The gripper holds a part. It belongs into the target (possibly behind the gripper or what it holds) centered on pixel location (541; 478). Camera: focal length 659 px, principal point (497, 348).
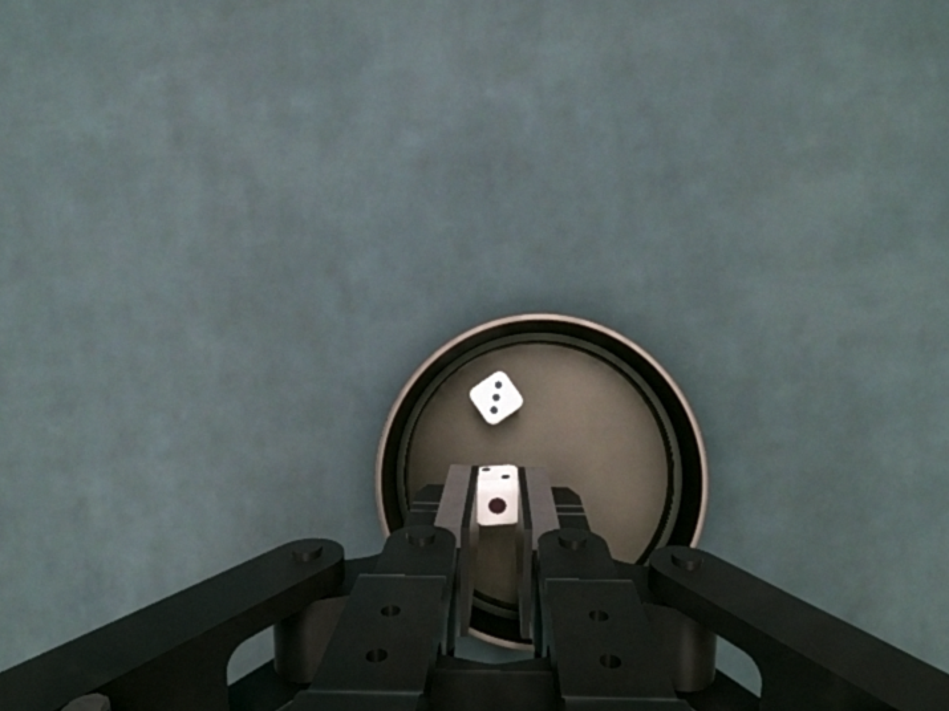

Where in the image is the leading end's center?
(497, 483)

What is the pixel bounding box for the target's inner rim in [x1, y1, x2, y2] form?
[383, 319, 701, 643]

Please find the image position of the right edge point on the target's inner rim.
(703, 478)

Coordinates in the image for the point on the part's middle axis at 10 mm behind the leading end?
(497, 503)

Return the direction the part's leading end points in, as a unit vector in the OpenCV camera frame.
[0.01, -0.25, 0.97]

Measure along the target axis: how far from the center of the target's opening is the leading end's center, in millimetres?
Hard to tell from nearly end-on: about 0 to 10 mm. A look from the side would settle it.

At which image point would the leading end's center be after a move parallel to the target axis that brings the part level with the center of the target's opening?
(497, 482)

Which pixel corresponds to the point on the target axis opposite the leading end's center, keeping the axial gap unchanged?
(542, 479)

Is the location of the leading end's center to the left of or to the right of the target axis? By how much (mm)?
Left, 11 mm

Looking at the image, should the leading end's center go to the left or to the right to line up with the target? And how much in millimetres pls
Right, 11 mm

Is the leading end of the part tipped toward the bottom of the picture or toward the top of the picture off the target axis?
Up

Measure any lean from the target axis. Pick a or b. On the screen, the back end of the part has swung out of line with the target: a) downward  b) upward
a

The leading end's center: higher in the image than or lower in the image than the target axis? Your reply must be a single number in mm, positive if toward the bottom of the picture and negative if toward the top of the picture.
1

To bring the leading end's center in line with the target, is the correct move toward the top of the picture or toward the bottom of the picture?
Up
